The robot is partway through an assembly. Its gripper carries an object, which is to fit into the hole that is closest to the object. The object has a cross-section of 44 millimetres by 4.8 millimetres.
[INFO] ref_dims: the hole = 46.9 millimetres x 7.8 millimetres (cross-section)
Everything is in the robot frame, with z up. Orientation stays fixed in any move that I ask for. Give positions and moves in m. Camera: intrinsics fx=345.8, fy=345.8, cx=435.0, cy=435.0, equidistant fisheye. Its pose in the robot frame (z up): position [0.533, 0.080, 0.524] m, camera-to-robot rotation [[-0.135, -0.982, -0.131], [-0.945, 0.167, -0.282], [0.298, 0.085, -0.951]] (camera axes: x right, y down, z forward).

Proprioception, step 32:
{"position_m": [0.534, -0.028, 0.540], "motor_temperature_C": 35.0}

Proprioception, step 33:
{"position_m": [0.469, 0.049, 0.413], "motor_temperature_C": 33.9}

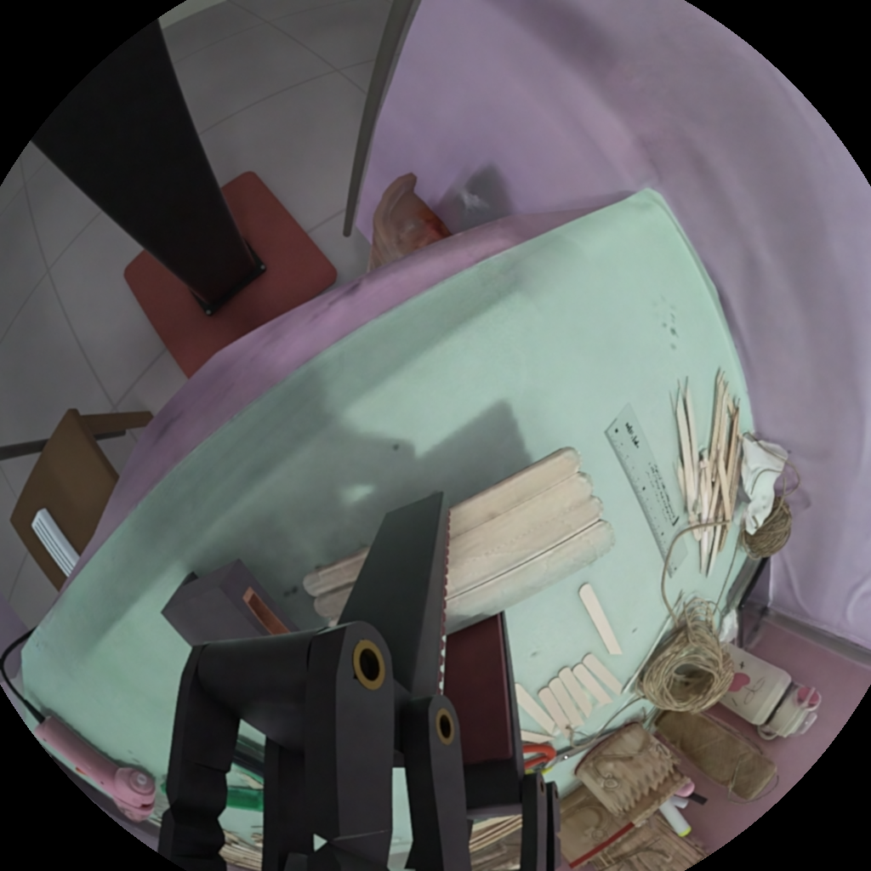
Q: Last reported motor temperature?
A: 33.9 C
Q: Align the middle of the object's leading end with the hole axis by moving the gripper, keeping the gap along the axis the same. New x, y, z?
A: [0.473, 0.054, 0.424]
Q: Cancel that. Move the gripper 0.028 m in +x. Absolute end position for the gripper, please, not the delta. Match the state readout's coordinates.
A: [0.497, 0.049, 0.413]
